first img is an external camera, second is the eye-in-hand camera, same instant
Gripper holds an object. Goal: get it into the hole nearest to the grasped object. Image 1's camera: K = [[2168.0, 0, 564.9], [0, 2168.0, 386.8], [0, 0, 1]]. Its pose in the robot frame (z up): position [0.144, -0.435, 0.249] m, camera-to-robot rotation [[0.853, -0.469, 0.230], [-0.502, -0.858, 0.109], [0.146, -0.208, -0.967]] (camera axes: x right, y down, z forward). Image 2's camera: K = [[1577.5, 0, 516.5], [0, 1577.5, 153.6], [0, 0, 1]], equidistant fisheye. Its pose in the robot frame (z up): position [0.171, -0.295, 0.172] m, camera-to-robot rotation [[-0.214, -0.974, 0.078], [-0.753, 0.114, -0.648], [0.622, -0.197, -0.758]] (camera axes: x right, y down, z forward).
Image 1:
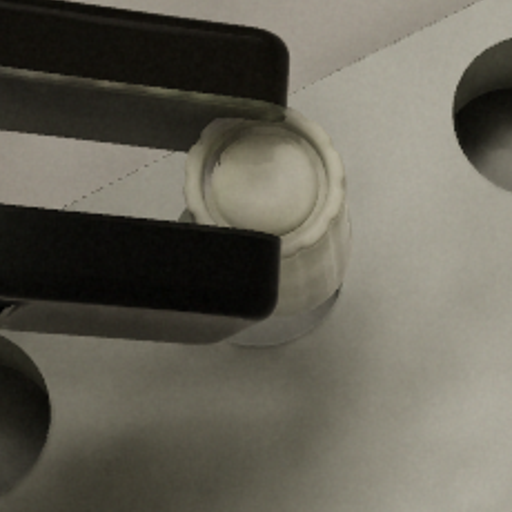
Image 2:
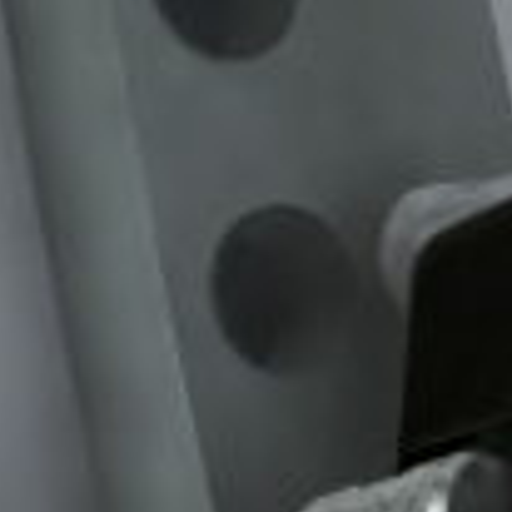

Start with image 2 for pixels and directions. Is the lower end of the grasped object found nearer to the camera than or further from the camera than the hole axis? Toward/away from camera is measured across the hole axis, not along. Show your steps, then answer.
Image 2: leading end at [435, 259], hole at [287, 289]
Image 1: leading end at [277, 243], hole at [257, 259]
Let g be the gap along the axis, d the offset away from image 2's camera, and s the offset downward in image 2
s ≈ 0.6 mm
In image 2 it looks 14.7 mm out along the axis: 0.52 g + 0.85 d = 14.7
In image 1 it looks 1.6 mm out along the axis: 0.26 g - 0.81 d - 0.53 s = 1.6
Solving: g = 21.1 mm, d = 4.4 mm
Answer: further
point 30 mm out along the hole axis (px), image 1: [260, 172]
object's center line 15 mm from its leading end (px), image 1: [270, 212]
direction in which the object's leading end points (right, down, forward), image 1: [-0.09, 0.12, 0.99]
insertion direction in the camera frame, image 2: [-0.62, 0.20, 0.76]
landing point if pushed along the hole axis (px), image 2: [322, 287]
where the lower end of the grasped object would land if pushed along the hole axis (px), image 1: [274, 298]
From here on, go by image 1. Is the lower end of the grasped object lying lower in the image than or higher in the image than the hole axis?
lower
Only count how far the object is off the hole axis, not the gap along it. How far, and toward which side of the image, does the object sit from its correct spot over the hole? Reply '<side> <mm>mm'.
right 1.9mm
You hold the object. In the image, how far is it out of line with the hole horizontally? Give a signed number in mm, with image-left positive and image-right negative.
-1.9 mm
